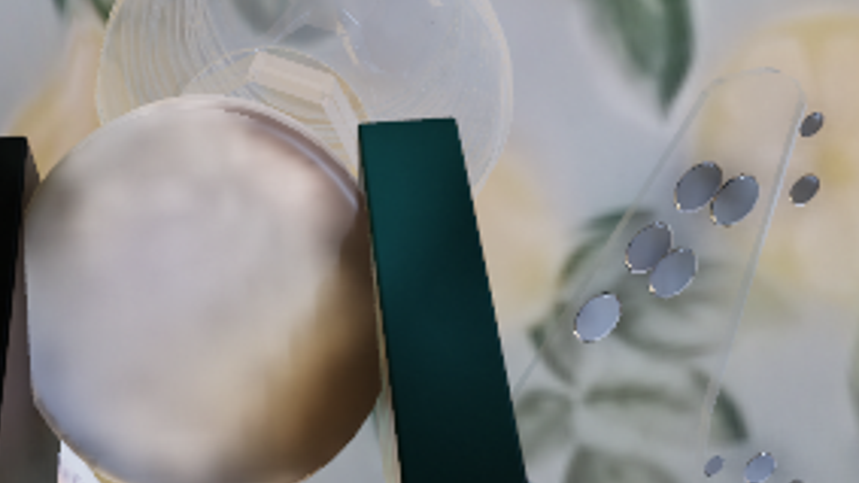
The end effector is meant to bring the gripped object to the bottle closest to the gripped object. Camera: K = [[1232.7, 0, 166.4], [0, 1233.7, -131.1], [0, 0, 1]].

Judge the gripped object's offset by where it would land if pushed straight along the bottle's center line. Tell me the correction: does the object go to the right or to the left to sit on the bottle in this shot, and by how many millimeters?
To the right, 1.7 millimeters
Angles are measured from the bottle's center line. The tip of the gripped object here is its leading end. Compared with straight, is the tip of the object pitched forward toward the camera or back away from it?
The tip is pitched back away from the camera.
